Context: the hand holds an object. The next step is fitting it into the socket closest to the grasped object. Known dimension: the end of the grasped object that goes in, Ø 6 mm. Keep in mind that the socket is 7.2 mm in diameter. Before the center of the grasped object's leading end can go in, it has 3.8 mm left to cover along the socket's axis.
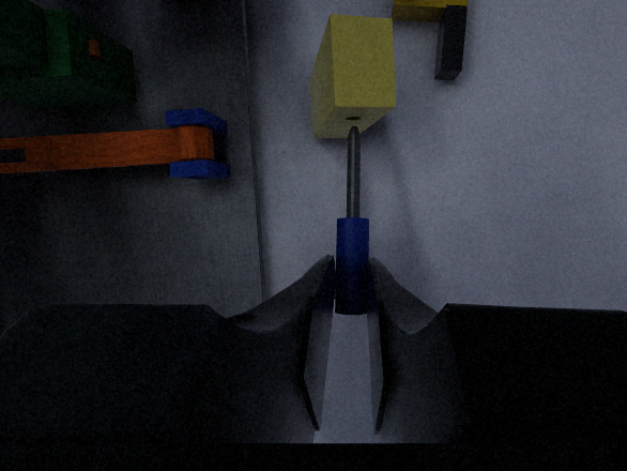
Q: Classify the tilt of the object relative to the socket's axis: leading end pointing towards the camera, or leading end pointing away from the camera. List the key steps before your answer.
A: If it were straight, the object would be seen about 78° from end-on
It's seen about 67° from end-on
Its rear end leans 78 - 67 = 11° towards the camera, so its leading end points away from the camera
Final answer: Away
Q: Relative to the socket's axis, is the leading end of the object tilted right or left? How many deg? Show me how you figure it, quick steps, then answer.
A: Leading end at (354, 126)
50 mm back along its center line: (352, 234)
If it were straight, that would be at (360, 234)
The difference has a component of 7.0 px left
At about 2.2 px/mm, that's 7.0 / 2.2 = 3.2 mm
Its rear end leans asin(3.2 / 50) = 4° that way, so its leading end points right
Final answer: Right, 4 degrees
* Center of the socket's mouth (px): (353, 118)
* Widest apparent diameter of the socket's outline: 16 px
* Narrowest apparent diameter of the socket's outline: 4 px
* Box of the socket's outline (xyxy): [345, 116, 361, 120]
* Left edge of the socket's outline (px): (345, 119)
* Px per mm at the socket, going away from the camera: 0.5
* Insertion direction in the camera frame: [-0.05, -1.00, -0.04]
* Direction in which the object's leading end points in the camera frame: [0.01, -0.99, 0.16]
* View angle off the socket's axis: 77 degrees
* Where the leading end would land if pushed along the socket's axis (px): (353, 118)
